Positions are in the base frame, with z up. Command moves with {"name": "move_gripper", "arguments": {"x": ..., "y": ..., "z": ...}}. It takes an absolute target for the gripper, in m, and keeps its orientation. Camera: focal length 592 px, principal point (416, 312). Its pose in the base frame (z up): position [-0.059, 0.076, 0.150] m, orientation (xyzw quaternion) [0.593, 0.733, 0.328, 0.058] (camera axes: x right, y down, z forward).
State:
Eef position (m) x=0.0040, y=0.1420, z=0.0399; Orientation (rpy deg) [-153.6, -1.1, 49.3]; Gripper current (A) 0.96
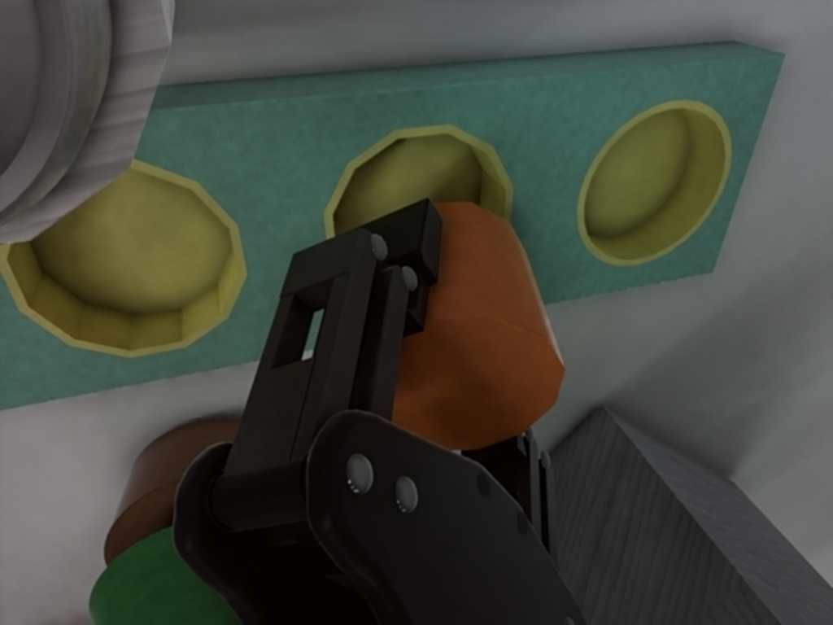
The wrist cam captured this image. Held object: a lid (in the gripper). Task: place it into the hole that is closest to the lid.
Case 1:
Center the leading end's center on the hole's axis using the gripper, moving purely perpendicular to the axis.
{"name": "move_gripper", "arguments": {"x": -0.0051, "y": 0.1361, "z": 0.0399}}
